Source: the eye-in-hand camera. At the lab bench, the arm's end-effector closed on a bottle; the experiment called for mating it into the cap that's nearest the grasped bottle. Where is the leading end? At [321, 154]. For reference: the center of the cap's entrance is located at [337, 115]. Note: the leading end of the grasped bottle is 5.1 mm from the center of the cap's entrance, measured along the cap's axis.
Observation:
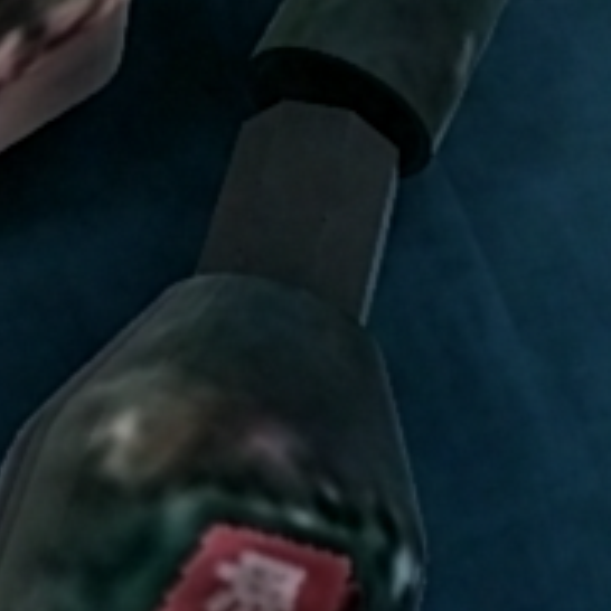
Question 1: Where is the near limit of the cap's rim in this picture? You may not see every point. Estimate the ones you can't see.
[359, 74]
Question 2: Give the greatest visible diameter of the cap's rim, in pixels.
179
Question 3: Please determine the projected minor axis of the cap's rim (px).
86
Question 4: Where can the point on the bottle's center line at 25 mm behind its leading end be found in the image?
[277, 309]
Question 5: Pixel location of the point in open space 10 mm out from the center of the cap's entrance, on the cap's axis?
[306, 172]
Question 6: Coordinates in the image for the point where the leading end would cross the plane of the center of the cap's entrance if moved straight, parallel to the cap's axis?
[336, 125]
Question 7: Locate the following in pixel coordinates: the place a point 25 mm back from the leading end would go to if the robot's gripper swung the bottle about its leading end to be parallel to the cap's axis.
[238, 307]
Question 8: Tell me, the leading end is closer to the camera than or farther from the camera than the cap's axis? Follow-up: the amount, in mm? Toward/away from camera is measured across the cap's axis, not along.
2.7 mm farther
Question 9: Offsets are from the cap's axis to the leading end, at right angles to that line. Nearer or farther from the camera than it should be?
farther
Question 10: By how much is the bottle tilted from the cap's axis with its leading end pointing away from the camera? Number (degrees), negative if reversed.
10
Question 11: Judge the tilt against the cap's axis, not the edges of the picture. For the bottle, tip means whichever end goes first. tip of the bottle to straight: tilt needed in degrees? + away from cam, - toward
-10°
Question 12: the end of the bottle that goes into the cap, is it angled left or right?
left
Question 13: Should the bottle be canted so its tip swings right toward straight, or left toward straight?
Right
